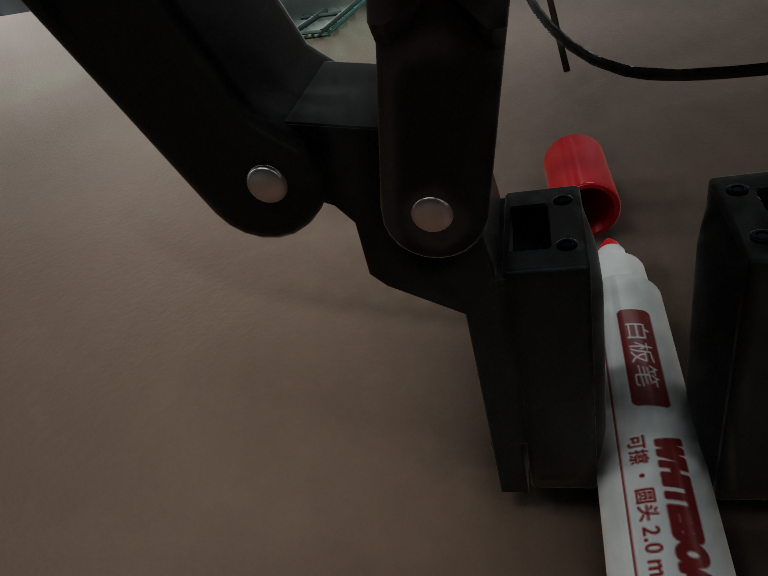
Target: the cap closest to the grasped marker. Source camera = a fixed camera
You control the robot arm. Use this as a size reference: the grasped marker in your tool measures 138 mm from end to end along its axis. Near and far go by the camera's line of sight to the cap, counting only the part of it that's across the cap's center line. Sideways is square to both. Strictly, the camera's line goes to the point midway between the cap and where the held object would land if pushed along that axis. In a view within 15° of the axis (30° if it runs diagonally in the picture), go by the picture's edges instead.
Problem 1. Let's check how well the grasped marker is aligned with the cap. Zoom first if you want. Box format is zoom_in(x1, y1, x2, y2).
zoom_in(510, 150, 670, 310)
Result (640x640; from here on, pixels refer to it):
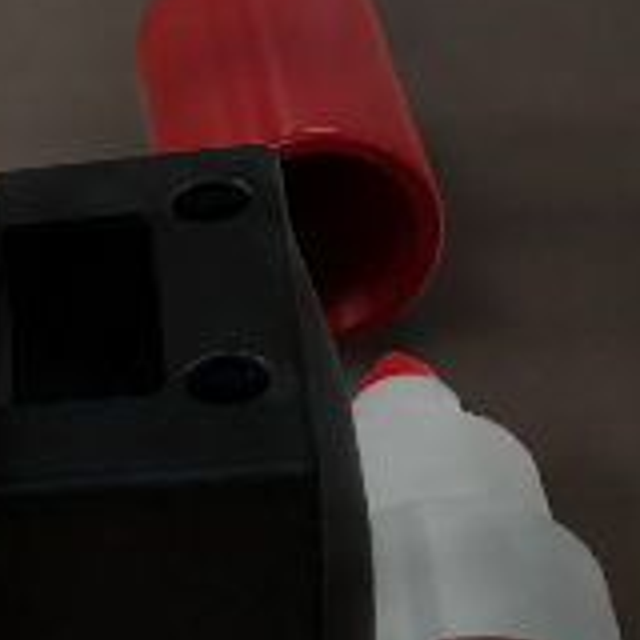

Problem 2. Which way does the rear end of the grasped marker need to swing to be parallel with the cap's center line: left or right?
right

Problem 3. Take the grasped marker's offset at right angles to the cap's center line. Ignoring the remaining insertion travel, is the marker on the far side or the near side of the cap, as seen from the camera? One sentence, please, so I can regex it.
It is on the far side.

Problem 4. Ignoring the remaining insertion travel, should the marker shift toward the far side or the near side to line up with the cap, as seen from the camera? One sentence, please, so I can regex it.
It should shift toward the near side.

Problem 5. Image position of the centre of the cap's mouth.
(308, 247)

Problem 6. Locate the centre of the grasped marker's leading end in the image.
(393, 363)

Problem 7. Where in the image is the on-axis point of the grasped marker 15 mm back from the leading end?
(420, 512)

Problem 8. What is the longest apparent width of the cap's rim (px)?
229

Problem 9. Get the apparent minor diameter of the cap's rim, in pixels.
180

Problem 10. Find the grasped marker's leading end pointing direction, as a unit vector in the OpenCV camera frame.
[0.18, -0.61, 0.77]

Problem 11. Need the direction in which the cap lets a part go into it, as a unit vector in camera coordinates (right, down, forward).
[0.11, -0.62, 0.78]

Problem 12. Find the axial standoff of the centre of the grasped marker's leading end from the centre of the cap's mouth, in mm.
11

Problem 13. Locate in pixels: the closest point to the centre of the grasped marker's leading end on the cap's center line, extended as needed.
(334, 346)

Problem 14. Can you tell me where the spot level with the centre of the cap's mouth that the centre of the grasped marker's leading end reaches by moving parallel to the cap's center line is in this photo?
(363, 264)

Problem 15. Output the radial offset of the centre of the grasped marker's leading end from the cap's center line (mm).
4
